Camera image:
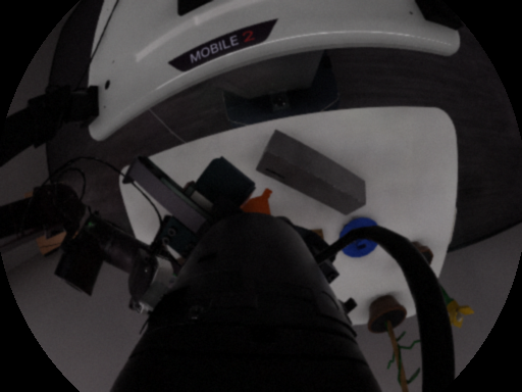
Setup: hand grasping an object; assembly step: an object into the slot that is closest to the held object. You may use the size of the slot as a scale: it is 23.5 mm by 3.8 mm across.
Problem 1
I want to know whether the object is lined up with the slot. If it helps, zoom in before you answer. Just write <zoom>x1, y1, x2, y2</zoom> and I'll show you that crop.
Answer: <zoom>220, 130, 330, 240</zoom>
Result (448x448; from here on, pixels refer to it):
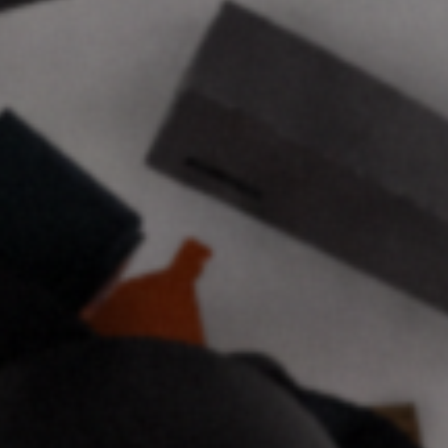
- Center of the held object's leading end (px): [199, 245]
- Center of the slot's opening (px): [223, 177]
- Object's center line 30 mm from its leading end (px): [146, 331]
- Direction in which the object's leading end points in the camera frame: [0.45, -0.71, 0.54]
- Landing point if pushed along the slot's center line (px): [222, 181]
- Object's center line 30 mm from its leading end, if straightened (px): [165, 342]

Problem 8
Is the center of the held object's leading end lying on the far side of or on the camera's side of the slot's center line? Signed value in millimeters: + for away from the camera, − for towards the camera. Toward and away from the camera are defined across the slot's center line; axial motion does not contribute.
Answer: +1.6

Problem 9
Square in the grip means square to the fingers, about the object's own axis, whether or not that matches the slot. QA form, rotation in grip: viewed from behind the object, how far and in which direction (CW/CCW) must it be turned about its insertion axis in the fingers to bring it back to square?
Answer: 12° CW

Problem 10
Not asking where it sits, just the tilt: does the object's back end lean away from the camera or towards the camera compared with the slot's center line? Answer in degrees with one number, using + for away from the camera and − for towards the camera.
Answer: -3

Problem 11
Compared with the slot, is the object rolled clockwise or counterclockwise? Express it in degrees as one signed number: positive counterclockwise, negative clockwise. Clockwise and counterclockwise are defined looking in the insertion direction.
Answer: +5

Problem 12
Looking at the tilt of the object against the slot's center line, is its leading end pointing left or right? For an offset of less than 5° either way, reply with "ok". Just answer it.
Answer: Right

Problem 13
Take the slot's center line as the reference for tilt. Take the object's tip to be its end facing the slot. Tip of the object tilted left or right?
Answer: Right
